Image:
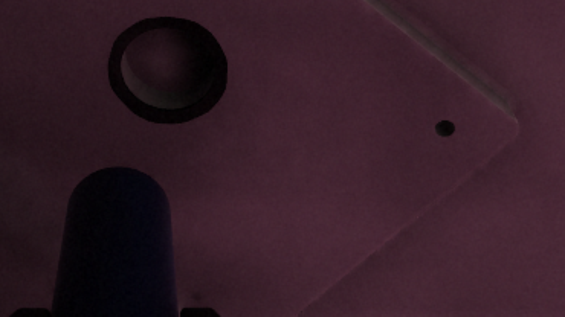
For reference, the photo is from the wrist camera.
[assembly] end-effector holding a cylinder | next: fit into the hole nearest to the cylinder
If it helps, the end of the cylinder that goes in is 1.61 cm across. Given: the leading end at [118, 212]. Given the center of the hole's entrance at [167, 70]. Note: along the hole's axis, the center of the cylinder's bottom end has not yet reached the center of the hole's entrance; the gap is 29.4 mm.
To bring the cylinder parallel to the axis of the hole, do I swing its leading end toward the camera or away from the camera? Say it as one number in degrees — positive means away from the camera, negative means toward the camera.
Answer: -9
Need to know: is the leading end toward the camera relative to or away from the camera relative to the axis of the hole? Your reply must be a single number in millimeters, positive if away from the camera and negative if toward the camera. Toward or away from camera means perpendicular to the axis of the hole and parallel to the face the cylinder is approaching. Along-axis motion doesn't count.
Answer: 10.1
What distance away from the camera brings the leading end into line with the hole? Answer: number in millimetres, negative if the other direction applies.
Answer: -10.1
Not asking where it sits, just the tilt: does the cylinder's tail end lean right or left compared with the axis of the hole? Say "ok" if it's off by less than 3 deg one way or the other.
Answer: Right
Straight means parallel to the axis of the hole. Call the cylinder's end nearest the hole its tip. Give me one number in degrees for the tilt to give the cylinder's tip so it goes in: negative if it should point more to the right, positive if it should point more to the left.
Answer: -5°
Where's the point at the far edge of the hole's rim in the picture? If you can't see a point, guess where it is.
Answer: [159, 110]
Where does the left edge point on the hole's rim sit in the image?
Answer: [120, 61]
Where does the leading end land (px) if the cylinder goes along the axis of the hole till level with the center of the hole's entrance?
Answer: [139, 114]
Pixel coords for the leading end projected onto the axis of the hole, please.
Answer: [151, 163]
